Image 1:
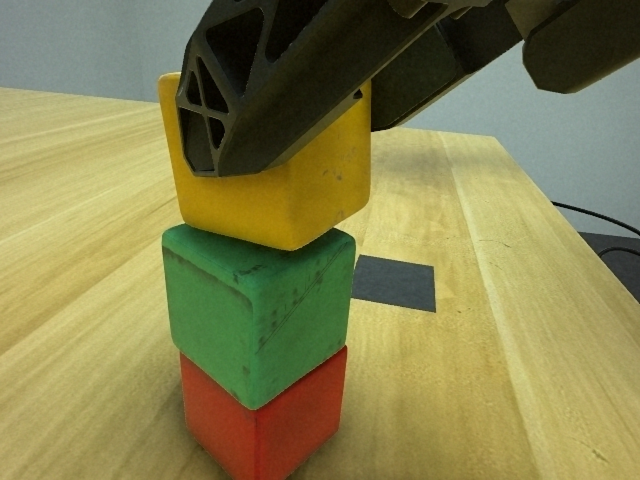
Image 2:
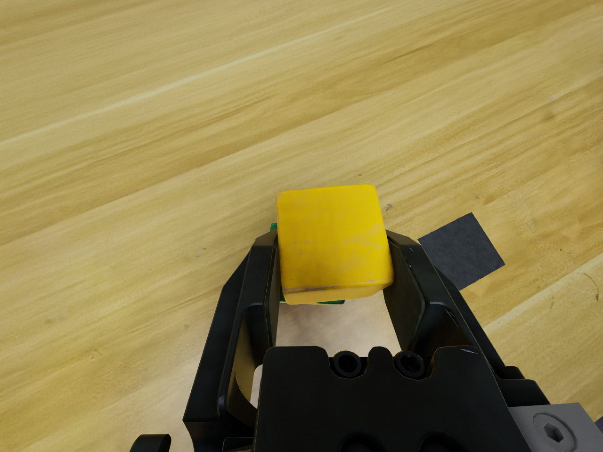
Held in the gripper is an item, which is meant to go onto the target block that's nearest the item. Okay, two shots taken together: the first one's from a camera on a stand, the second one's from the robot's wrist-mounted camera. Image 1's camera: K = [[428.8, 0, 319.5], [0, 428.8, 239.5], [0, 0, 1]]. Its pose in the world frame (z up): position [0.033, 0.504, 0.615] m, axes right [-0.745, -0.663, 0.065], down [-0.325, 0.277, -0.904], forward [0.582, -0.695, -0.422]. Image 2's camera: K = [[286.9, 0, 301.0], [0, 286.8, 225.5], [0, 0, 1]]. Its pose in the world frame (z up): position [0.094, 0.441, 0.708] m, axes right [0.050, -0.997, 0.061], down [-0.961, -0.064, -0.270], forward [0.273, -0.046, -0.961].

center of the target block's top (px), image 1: (260, 232)
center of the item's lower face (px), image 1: (279, 215)
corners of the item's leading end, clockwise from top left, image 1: (180, 225), (270, 188), (372, 204), (293, 255)
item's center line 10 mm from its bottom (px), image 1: (277, 182)
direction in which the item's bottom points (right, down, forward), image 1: [0.04, 0.91, 0.40]
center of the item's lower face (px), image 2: (323, 260)
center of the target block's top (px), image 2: (307, 261)
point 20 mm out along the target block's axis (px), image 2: (310, 254)
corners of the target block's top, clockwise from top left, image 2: (270, 220), (346, 225), (346, 305), (263, 300)
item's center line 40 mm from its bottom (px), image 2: (332, 233)
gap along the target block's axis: 3 mm
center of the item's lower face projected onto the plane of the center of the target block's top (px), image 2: (322, 261)
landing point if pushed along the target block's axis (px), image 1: (279, 224)
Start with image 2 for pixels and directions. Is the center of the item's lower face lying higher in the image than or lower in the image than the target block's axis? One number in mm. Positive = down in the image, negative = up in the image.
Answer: 0
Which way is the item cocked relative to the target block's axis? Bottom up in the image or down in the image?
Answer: down
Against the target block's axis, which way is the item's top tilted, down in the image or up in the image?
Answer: up
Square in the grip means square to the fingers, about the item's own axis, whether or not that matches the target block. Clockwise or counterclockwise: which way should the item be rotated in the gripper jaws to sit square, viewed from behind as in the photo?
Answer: Clockwise
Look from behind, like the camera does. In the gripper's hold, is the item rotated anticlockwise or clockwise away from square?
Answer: It's rotated anticlockwise by 5 degrees.
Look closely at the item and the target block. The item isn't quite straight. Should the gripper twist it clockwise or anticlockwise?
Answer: clockwise
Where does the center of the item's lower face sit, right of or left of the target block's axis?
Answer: right
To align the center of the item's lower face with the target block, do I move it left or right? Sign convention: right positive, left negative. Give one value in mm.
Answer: -8
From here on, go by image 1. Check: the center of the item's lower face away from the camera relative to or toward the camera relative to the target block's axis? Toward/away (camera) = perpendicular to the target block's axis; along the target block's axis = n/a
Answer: away
